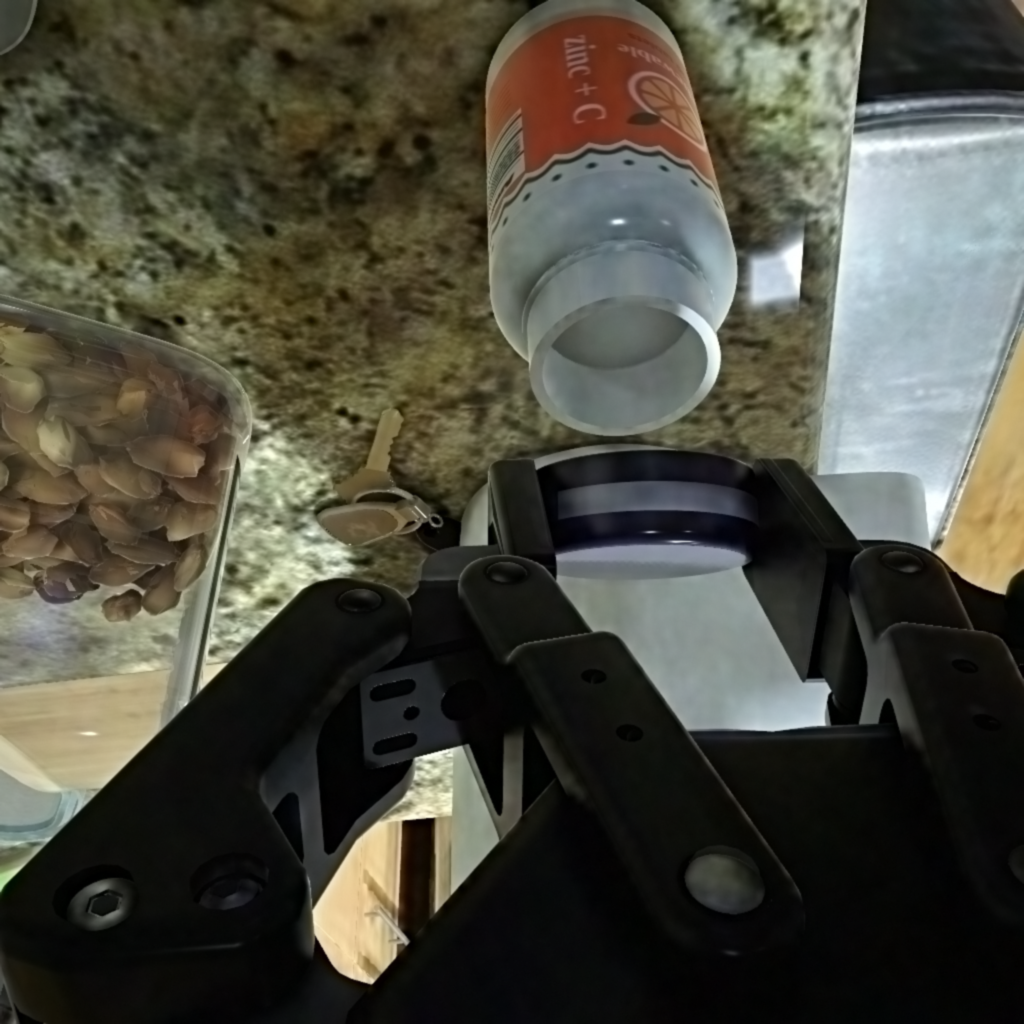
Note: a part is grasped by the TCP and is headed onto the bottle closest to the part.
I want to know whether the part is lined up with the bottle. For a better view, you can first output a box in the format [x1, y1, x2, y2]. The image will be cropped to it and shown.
[370, 160, 840, 630]
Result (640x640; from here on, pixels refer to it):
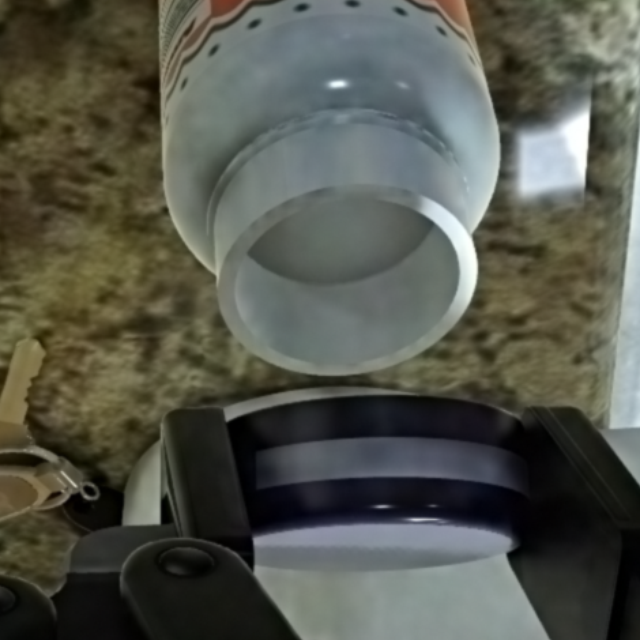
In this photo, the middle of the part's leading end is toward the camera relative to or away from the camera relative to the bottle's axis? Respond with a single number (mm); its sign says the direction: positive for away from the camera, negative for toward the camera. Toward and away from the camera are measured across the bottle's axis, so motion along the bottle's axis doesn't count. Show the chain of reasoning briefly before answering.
Leading end at (364, 436), bottle at (346, 286)
Gap along the axis ≈ 25.5 mm
Pushed straight on, it lands at (345, 297)
Its miss has a component of 10.1 px away from the camera
Scale that way ≈ 5.22 px/mm
Offset = 10.1 / 5.22 = 1.9 mm
=> +1.9
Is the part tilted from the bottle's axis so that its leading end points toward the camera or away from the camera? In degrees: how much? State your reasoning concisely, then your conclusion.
If it were straight, the part would be seen about 50° from end-on
It's seen about 76° from end-on
Its back end leans 76 - 50 = 26° away from the camera, so its leading end points toward the camera
=> 26 degrees toward
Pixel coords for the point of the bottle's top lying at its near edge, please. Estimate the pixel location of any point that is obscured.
(332, 185)
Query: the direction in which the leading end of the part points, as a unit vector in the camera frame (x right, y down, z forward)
[-0.01, -0.98, 0.22]
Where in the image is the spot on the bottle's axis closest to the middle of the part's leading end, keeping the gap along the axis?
(366, 425)
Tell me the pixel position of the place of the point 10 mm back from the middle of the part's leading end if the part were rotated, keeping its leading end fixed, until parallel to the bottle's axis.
(373, 497)
